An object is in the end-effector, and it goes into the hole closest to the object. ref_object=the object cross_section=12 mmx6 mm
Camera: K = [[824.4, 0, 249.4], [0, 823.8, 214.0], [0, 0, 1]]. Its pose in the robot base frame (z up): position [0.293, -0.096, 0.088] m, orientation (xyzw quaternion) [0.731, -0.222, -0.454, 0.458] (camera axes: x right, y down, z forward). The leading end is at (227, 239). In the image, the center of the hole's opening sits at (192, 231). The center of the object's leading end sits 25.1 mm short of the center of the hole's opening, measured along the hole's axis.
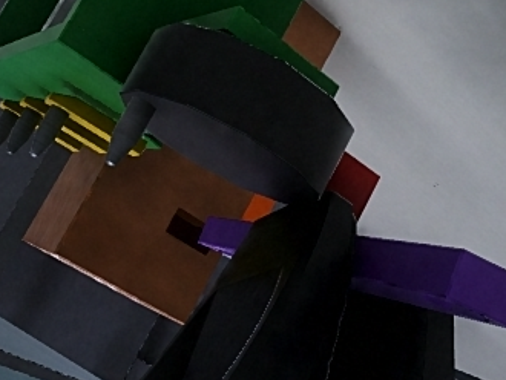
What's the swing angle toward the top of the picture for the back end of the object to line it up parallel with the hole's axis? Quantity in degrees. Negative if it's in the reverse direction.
-1
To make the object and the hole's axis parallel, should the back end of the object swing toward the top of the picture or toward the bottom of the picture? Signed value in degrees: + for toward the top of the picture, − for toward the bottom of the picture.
-1
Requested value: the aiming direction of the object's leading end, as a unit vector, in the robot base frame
[-0.99, -0.13, -0.01]
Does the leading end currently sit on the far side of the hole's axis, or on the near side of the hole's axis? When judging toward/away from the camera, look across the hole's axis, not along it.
near side
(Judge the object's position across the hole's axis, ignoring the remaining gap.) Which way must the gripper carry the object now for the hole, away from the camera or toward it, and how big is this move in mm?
Away from the camera, 4.0 mm.
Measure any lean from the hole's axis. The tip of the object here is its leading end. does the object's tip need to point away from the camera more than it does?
no
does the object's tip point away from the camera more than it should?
yes
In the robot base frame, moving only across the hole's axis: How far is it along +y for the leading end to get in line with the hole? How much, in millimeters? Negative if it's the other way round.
-3.9
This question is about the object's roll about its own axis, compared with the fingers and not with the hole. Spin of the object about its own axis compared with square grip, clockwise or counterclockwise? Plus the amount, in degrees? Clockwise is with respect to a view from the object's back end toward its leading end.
counterclockwise, 8°
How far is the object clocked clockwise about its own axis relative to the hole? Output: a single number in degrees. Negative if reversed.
-7
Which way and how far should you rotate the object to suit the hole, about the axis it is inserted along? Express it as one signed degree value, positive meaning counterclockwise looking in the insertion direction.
-7°
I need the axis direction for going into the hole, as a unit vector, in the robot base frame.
[-1.00, 0.00, 0.00]
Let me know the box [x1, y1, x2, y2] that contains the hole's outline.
[165, 206, 219, 256]
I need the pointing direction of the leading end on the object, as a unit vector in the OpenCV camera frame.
[-0.39, -0.04, 0.92]
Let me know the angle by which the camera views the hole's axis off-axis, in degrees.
26°
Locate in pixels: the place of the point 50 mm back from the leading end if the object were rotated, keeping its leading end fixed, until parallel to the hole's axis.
(375, 276)
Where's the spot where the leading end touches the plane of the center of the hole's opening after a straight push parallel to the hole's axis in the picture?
(178, 227)
